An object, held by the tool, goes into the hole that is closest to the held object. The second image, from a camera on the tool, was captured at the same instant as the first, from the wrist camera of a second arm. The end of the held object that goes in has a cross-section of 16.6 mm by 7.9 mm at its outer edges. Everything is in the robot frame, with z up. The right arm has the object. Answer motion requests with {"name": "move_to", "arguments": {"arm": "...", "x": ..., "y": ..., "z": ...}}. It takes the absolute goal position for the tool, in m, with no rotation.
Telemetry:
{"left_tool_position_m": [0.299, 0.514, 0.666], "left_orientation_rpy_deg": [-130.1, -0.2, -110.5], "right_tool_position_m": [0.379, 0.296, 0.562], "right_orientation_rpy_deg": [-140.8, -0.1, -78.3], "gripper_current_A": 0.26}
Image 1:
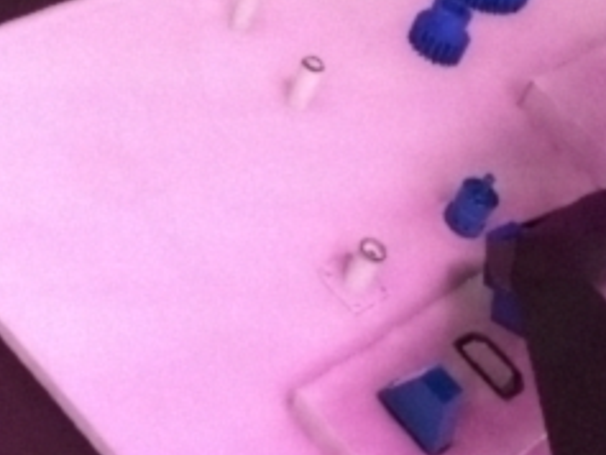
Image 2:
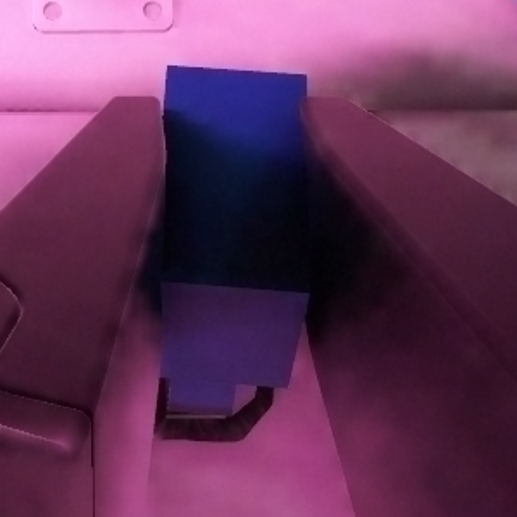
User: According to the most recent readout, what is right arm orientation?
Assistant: [-140.8, -0.1, -78.3]
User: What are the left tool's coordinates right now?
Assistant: [0.299, 0.514, 0.666]
